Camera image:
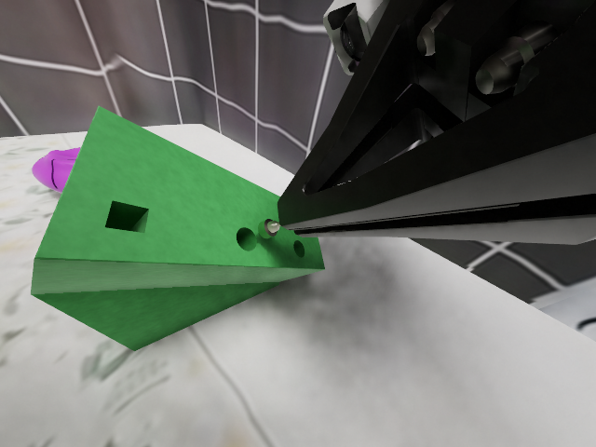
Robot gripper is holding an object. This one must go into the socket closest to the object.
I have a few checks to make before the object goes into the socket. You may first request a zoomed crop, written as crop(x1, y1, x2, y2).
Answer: crop(210, 200, 310, 300)
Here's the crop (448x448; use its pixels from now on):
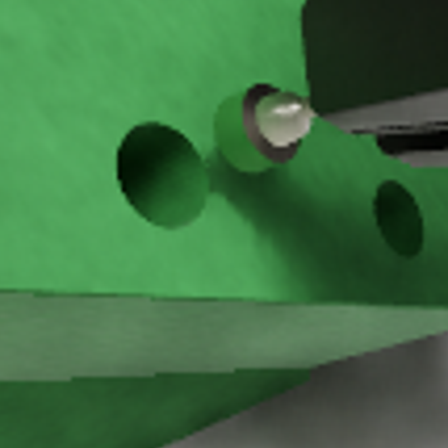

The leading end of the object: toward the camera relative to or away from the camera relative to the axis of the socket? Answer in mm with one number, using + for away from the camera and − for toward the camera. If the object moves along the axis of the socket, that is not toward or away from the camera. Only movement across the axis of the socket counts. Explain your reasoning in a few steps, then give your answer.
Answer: Leading end at (244, 134), socket at (164, 174)
Gap along the axis ≈ 5.4 mm
Pushed straight in, it lands at (210, 151)
Its miss has a component of 51.3 px away from the camera
Scale that way ≈ 7.1 px/mm
Offset = 51.3 / 7.1 = 7.2 mm
=> 7.2

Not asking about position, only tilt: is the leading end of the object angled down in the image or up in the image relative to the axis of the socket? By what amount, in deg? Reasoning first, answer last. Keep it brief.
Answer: Leading end at (244, 134)
10 mm back along its center line: (316, 103)
If it were straight, that would be at (315, 98)
The difference has a component of 4.7 px down in the image
At about 10.28 px/mm, that's 4.7 / 10.28 = 0.5 mm
Its tail end leans asin(0.5 / 10) = 3° that way, so its leading end points up in the image
=> up, 3°

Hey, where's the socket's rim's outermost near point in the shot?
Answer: (123, 194)

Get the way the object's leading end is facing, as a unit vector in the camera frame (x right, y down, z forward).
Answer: [-0.79, 0.31, 0.52]

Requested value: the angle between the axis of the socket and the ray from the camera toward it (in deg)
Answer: 43°
